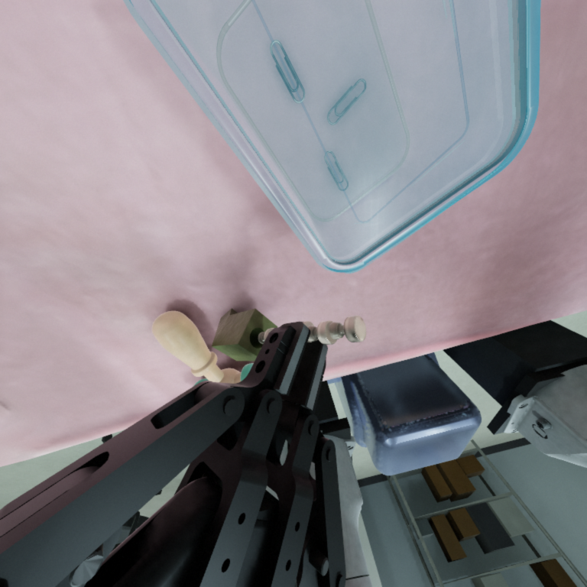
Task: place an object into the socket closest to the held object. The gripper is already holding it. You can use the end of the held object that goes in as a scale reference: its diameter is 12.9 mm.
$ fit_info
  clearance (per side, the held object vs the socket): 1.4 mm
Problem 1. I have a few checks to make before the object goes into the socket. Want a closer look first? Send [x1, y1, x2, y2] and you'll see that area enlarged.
[210, 310, 310, 410]
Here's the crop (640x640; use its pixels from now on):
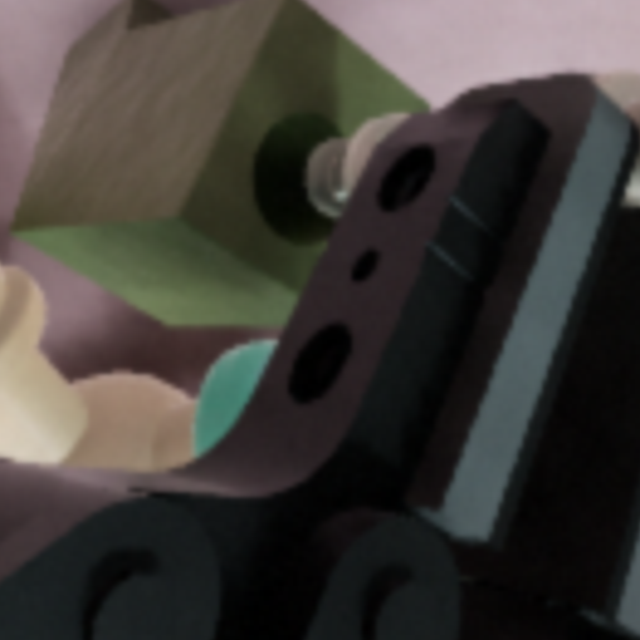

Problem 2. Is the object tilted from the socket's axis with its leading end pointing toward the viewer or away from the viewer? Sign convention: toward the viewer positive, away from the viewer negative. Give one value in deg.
-4
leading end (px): [331, 178]
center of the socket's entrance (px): [306, 177]
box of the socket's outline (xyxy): [252, 112, 356, 245]
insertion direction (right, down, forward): [-0.74, 0.22, 0.63]
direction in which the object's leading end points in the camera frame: [-0.70, 0.21, 0.68]
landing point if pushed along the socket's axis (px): [318, 180]
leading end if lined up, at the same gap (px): [319, 176]
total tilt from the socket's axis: 4 degrees
